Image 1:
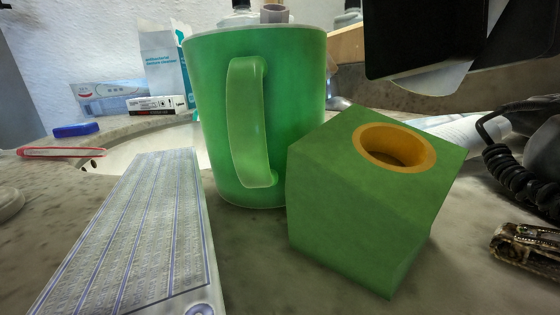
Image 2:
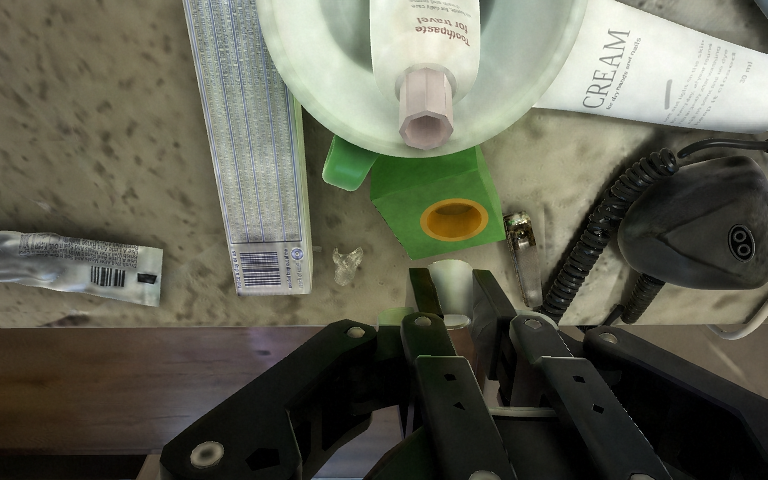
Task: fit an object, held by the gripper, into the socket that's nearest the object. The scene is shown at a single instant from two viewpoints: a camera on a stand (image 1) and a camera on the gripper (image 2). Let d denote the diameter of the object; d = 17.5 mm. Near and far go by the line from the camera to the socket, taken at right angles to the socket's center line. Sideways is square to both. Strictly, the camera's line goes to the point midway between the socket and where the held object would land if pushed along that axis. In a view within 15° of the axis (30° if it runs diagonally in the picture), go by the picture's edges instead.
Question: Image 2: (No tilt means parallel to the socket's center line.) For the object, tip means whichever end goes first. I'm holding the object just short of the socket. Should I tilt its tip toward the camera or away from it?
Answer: Away from the camera.
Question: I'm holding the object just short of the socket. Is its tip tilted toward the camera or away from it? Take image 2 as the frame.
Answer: Toward the camera.
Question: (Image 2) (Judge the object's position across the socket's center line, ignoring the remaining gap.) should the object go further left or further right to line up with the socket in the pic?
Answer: further right
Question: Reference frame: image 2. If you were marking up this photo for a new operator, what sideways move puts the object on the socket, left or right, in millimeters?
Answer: Right, 3.4 mm
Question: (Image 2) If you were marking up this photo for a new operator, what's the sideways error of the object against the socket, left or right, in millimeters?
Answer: Left, 3.4 mm
